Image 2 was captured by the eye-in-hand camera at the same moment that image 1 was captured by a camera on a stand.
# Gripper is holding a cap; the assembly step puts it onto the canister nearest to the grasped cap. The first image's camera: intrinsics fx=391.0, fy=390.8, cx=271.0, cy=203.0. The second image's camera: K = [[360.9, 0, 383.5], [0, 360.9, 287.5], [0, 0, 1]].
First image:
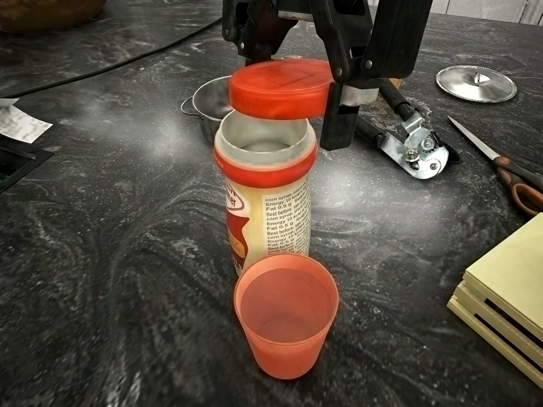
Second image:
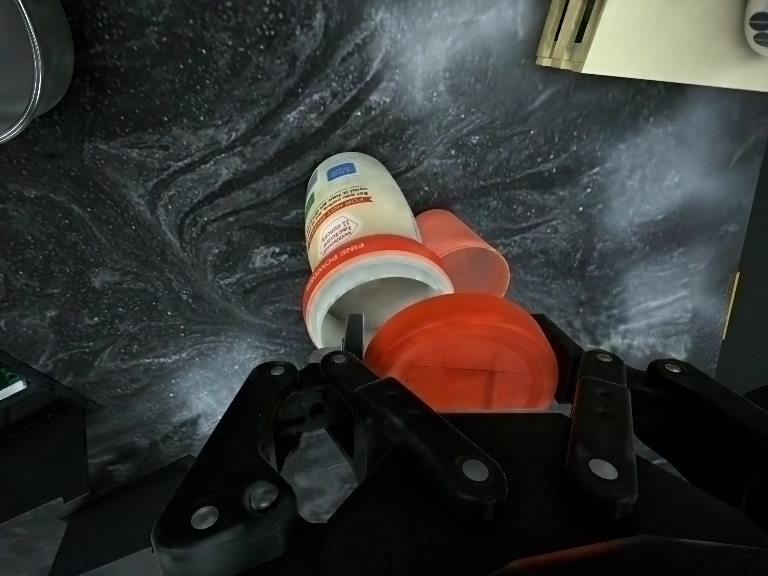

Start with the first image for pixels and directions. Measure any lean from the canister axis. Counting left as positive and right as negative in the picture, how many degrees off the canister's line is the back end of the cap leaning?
2°

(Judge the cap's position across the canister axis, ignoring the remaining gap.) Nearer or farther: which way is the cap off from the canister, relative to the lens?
Nearer

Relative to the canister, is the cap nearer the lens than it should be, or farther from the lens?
Nearer

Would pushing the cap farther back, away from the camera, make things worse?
No

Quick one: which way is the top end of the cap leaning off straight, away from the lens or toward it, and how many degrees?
Away from the lens, 10°

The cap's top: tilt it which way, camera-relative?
Toward the camera.

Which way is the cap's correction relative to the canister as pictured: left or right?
Left

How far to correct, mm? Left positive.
16.5 mm

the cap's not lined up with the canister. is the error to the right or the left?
to the right
